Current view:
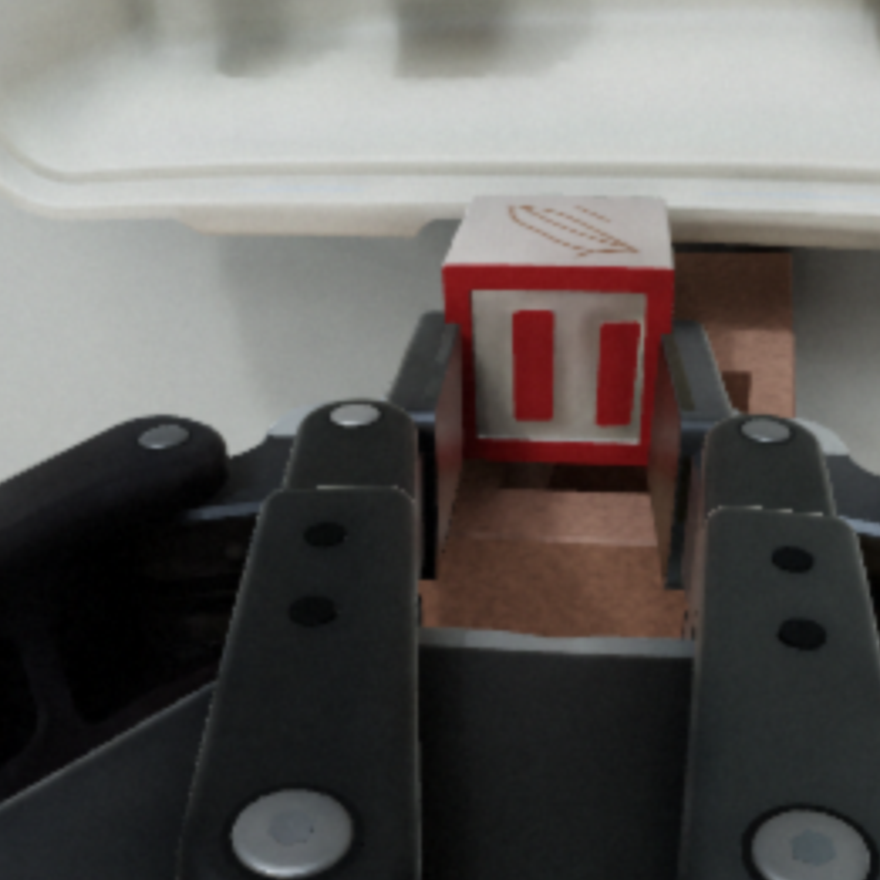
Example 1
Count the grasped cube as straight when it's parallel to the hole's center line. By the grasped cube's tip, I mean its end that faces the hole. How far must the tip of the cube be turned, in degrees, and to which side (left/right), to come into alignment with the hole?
6 degrees, right
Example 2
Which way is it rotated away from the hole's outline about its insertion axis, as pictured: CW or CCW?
CCW
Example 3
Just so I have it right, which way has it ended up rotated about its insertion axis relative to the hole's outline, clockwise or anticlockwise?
Anticlockwise
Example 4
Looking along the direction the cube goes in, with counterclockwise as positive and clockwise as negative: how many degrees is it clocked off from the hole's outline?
8°
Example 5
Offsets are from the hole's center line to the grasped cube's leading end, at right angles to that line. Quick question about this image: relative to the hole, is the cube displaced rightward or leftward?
It's displaced leftward.
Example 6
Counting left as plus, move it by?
-10.7 mm
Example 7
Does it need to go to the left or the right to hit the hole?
right
